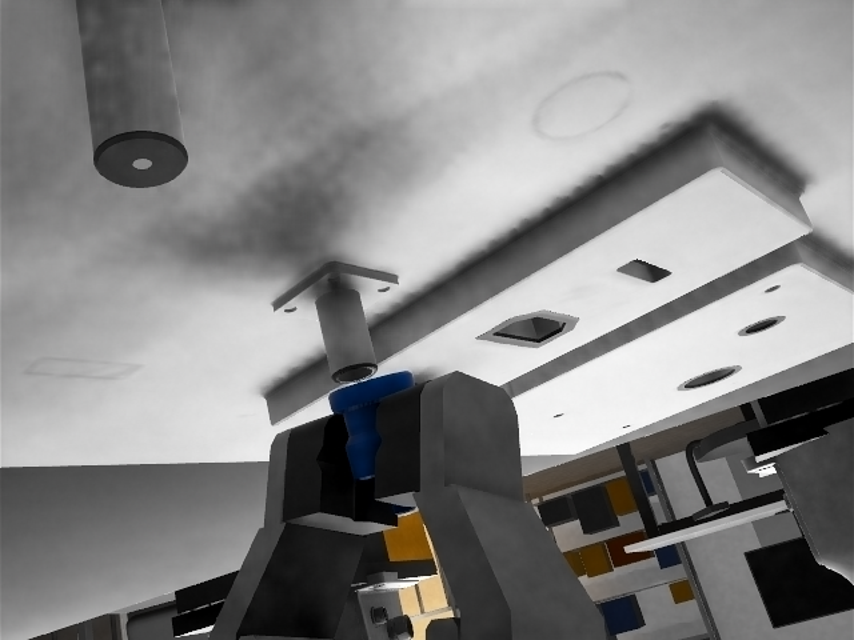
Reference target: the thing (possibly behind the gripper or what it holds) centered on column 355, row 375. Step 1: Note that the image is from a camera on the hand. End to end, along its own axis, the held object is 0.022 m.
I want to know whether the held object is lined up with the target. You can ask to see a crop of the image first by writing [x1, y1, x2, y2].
[240, 280, 530, 570]
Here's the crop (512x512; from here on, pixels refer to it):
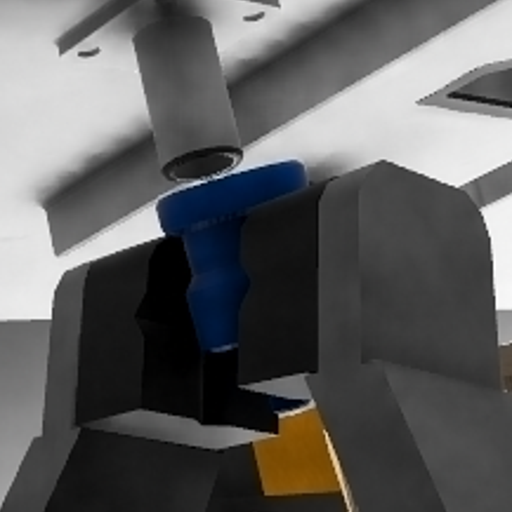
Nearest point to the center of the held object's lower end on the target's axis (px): x=212, y=205
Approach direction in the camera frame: [-0.25, -0.90, 0.36]
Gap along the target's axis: 4 mm
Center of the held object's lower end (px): x=228, y=180
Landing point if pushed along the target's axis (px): x=218, y=141
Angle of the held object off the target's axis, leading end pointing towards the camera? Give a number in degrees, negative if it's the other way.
14
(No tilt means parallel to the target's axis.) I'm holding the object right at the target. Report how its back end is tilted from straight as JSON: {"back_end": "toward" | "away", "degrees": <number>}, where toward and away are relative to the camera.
{"back_end": "away", "degrees": 14}
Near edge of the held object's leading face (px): x=228, y=174
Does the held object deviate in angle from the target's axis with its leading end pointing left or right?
Left
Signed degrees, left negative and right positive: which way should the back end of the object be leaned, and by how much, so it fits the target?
-2°
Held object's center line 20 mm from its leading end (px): x=286, y=386
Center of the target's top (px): x=203, y=167
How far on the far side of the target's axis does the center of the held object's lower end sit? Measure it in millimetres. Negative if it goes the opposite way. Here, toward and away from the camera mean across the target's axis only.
-7
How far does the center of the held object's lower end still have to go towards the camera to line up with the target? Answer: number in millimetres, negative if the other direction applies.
-7
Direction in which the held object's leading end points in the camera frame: [-0.28, -0.95, 0.13]
